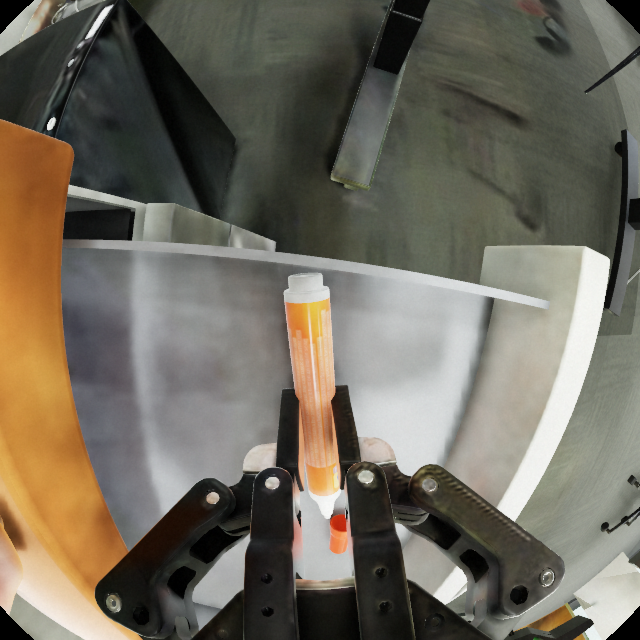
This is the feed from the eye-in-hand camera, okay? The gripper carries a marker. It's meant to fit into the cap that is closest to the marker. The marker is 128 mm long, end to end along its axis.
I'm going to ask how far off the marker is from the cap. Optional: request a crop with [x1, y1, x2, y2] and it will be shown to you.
[260, 480, 360, 580]
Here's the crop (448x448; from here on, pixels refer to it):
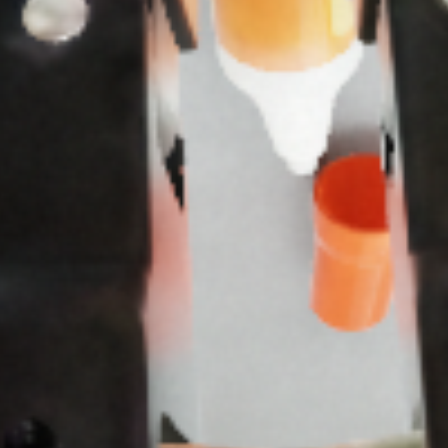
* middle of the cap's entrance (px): (369, 192)
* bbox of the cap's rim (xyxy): [320, 158, 418, 229]
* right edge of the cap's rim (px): (418, 197)
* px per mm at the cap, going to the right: 7.8
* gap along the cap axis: 10 mm
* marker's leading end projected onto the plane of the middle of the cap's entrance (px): (296, 214)
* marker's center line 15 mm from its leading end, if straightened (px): (312, 87)
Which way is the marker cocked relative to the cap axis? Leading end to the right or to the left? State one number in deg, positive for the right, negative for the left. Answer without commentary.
+7
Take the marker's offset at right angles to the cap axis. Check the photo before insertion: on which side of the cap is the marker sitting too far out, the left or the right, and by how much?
The left, 9 mm
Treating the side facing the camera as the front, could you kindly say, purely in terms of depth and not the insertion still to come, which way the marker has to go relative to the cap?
Toward the back
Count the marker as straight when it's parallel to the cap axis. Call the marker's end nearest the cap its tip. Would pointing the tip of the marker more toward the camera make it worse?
No
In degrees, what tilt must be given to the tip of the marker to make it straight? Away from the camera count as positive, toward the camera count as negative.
-5°
